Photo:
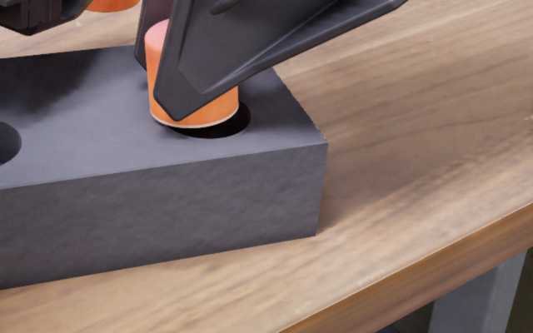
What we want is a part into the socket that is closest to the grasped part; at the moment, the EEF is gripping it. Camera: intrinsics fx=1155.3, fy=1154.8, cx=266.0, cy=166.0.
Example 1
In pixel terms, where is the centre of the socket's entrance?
(205, 113)

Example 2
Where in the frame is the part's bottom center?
(194, 107)

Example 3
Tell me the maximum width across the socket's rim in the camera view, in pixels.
91 px

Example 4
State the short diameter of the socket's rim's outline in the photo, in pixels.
48 px

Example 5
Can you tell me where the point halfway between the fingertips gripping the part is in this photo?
(154, 88)

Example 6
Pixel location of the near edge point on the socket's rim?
(204, 138)

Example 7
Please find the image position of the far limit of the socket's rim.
(206, 90)

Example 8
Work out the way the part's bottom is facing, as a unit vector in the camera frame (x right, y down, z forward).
[0.03, 0.85, 0.52]

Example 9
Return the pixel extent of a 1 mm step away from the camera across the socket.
1.7

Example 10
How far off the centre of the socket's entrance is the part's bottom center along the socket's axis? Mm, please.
1.9 mm

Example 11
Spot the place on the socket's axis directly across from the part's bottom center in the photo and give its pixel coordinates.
(205, 108)

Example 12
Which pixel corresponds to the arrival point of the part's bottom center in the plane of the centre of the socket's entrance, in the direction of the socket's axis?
(194, 112)

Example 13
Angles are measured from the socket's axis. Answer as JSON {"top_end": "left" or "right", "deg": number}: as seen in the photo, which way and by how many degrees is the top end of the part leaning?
{"top_end": "left", "deg": 6}

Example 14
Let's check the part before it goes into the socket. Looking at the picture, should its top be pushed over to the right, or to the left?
Right

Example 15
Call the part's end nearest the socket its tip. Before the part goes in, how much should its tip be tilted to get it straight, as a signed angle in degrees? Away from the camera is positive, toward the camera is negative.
+3°

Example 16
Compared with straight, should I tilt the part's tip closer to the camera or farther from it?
Farther from the camera.

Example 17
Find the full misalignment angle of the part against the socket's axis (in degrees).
7 degrees
